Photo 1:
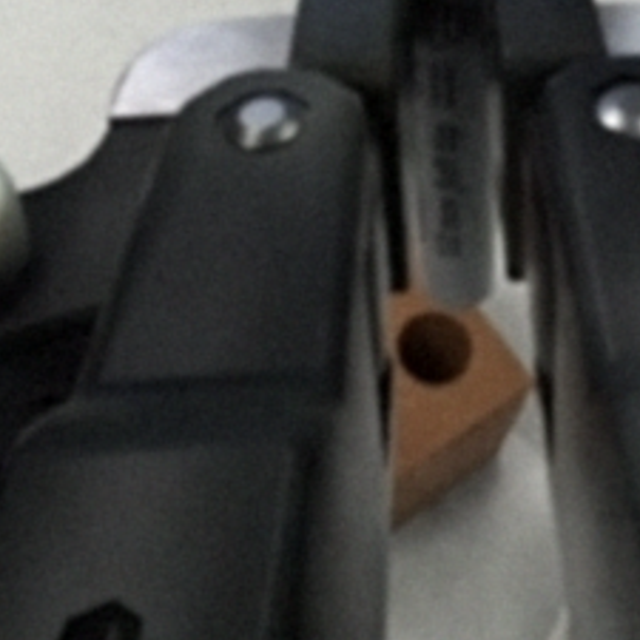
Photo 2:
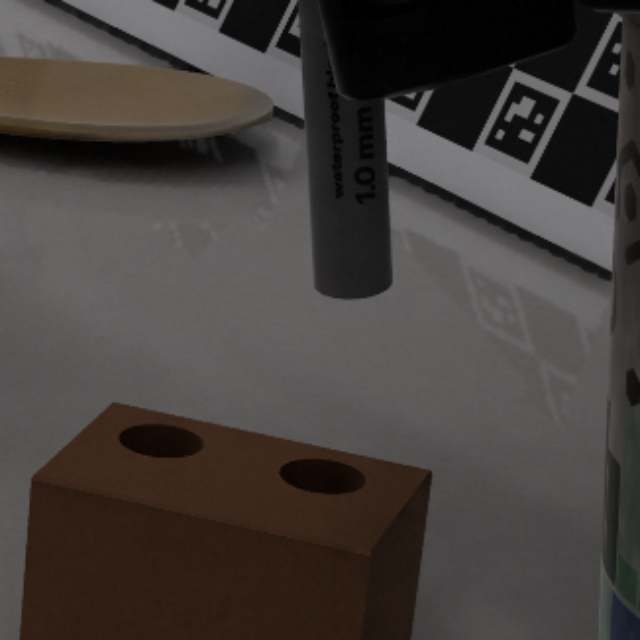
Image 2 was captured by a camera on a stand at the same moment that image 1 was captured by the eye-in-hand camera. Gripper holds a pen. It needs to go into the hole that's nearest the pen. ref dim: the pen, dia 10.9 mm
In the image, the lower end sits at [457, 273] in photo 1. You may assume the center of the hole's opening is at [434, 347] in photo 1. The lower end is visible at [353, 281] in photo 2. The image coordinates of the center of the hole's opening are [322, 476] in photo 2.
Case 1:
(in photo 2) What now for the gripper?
Tilt the pen's top 8.5° to the right and 7.0° further from the camera, pivoting on its lower end. Shift the pen 1.1 mm to the left and 4.1 mm further from the camera. Then push it straight in.
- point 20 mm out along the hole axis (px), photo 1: [456, 287]
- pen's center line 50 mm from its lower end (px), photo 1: [449, 36]
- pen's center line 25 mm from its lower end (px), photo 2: [344, 114]
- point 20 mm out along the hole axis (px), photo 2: [337, 346]
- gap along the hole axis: 31.3 mm
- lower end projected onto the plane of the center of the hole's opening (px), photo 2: [329, 488]
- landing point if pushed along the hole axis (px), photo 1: [423, 370]
